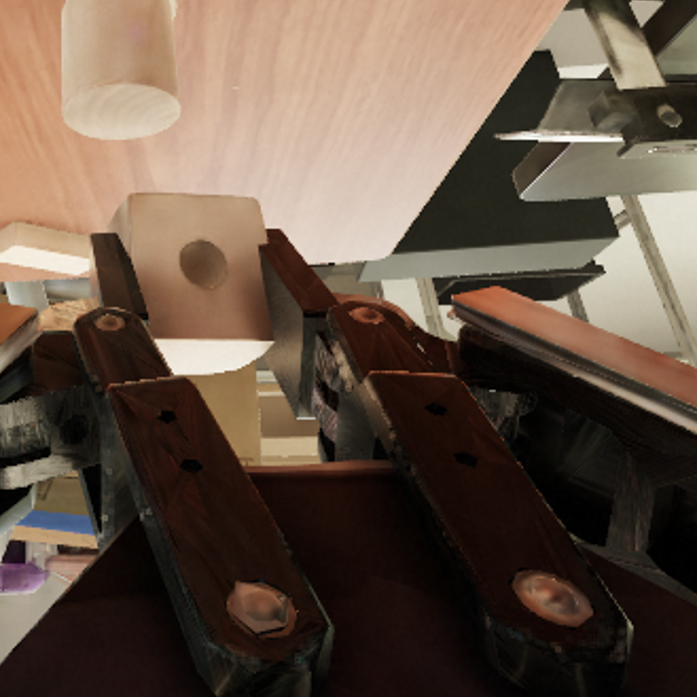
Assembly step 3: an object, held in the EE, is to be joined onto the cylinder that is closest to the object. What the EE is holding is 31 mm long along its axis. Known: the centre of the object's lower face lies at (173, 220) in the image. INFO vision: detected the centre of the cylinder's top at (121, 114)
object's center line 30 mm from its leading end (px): (189, 357)
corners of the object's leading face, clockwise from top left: (125, 189), (260, 195), (213, 245), (95, 241)
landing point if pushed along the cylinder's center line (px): (162, 109)
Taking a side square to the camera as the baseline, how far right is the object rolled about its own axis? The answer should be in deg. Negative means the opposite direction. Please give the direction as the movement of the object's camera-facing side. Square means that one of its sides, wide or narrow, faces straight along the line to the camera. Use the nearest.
20
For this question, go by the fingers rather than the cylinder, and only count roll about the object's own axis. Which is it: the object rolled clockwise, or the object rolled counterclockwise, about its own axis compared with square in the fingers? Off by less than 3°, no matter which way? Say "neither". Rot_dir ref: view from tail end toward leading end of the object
clockwise
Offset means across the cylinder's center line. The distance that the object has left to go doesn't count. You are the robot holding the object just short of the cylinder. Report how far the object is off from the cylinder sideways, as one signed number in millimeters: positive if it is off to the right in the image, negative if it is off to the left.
+10 mm
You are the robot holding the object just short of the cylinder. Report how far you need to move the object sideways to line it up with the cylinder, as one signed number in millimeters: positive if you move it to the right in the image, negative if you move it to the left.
-10 mm
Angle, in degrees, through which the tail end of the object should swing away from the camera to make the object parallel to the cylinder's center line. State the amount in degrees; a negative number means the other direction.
2
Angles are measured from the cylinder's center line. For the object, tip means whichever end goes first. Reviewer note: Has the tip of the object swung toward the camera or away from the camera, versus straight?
The tip has swung 2° away from the camera.
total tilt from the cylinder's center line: 2°
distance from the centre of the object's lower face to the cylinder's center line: 10 mm
